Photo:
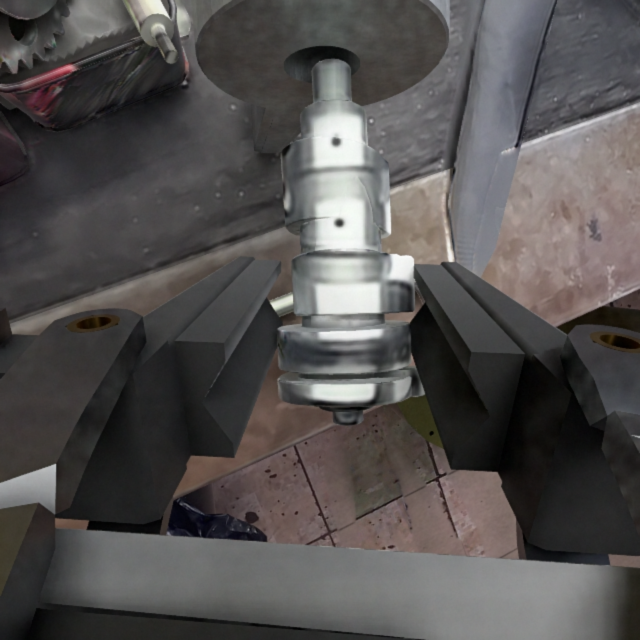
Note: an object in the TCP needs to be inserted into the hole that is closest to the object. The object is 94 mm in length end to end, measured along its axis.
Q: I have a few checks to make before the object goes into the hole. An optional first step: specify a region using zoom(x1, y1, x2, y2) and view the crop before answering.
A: zoom(120, 20, 510, 410)
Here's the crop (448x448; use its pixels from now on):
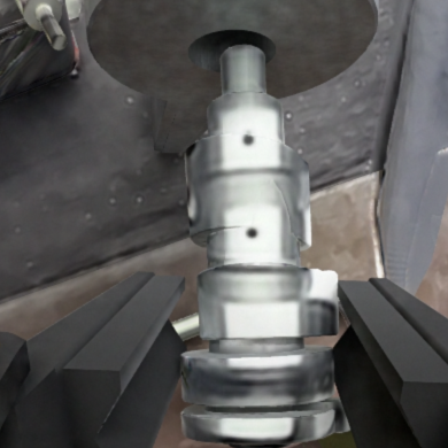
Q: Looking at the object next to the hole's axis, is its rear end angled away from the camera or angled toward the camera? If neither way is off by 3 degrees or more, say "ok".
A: toward
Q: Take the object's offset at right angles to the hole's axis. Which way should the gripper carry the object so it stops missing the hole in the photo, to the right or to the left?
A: It should carry it to the left.
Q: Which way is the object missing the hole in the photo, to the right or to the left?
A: It's missing it to the right.
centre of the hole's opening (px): (232, 53)
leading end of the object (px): (242, 56)
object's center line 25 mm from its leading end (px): (246, 171)
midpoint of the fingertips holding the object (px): (258, 320)
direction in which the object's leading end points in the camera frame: [-0.04, -1.00, -0.07]
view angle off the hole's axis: 65 degrees
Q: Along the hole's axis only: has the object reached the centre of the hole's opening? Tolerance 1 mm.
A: yes
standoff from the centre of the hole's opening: 0.5 mm
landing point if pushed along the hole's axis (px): (242, 54)
